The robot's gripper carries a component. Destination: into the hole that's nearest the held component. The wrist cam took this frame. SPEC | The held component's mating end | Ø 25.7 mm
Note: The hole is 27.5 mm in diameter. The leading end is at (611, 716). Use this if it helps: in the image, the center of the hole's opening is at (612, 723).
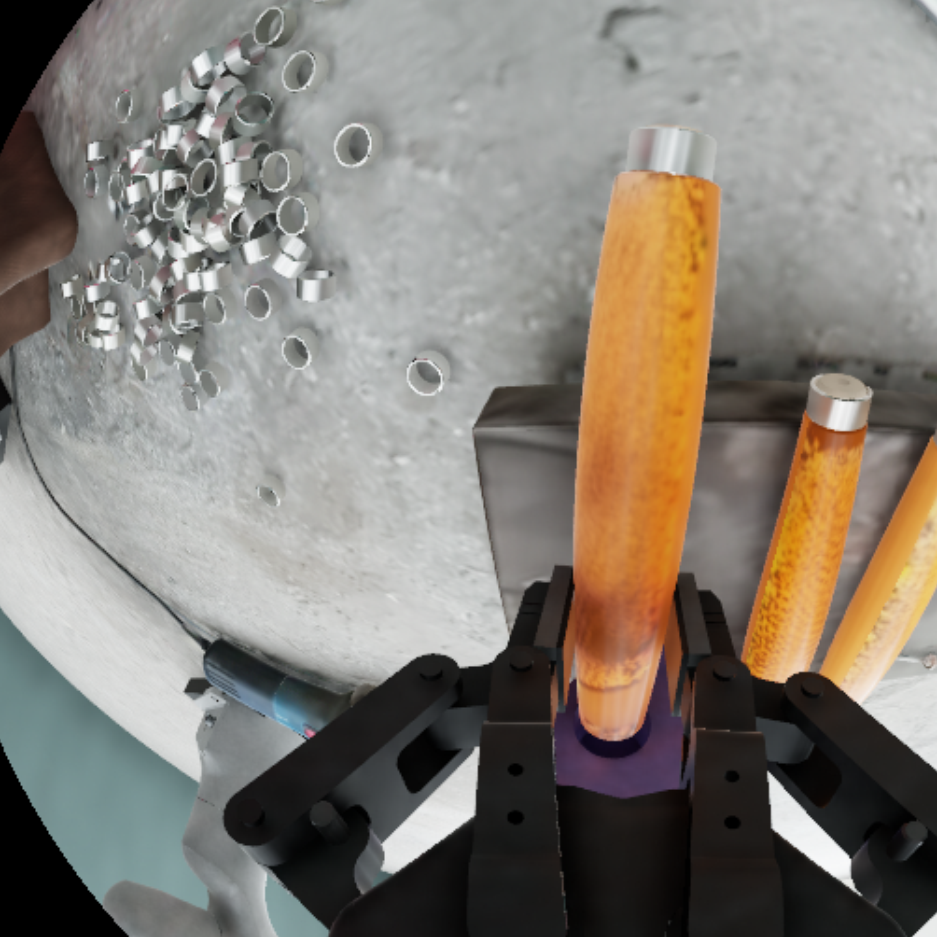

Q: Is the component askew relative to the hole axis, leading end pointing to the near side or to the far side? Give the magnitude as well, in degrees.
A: Near side, 10°
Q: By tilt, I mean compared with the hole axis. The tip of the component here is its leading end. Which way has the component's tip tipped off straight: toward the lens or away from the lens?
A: Toward the lens, by 10°.
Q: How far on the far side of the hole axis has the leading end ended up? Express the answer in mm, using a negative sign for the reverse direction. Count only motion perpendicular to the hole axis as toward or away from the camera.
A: 2.0
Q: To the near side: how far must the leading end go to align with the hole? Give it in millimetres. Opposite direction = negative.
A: 2.0
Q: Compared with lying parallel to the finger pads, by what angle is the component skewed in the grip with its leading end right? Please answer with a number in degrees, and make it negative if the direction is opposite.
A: -1
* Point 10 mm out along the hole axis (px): (613, 712)
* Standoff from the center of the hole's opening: 1.7 mm
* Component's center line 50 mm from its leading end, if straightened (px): (618, 642)
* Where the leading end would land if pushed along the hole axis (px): (611, 718)
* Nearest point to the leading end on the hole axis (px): (612, 721)
